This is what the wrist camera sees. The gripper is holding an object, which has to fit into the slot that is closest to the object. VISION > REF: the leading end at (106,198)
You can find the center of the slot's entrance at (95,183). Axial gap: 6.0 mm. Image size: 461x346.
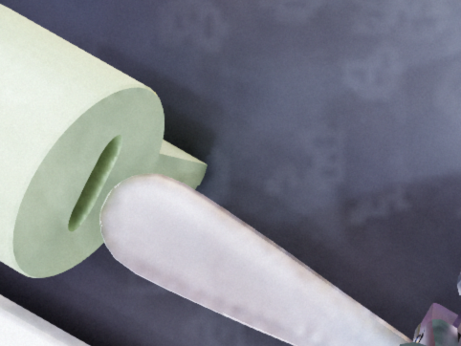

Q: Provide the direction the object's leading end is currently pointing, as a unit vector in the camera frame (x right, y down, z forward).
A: [-0.87, -0.50, -0.04]
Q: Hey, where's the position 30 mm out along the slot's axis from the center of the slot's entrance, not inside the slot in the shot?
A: (215,253)
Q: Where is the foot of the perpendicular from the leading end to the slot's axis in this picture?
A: (119,197)
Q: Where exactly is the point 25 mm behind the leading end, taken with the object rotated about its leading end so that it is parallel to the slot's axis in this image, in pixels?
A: (209,258)
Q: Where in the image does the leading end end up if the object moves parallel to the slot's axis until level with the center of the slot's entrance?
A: (81,184)
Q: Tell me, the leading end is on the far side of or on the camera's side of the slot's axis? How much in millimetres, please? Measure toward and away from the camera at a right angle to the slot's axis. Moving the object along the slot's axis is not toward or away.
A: 4.8 mm to the camera's side
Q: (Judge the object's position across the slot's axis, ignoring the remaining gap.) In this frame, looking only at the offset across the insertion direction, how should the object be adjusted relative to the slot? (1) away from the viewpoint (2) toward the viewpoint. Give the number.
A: 1
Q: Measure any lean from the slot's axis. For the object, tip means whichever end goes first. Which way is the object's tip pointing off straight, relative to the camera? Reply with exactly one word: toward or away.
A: toward
